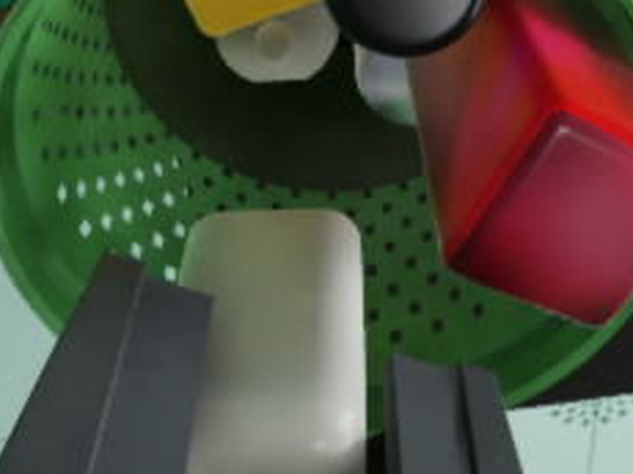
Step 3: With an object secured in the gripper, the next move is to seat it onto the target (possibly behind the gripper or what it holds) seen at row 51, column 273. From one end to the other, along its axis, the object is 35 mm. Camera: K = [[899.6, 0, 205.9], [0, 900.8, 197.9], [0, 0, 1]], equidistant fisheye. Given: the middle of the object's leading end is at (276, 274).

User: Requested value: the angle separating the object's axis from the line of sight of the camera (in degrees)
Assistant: 38.2

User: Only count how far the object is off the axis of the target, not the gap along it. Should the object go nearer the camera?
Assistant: Yes

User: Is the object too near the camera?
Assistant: No

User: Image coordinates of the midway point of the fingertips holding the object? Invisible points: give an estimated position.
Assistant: (269, 404)

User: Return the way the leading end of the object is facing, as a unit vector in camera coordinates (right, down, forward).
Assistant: [0.11, -0.55, 0.83]

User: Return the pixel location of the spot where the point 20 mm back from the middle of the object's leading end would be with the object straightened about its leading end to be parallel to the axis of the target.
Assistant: (266, 395)

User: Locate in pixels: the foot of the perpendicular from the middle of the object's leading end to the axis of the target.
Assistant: (253, 239)

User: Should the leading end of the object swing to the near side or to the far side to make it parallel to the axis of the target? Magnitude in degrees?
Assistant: 4.5 degrees to the near side

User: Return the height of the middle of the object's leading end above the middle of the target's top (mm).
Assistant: 48

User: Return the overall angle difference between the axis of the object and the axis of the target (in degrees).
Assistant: 4.5
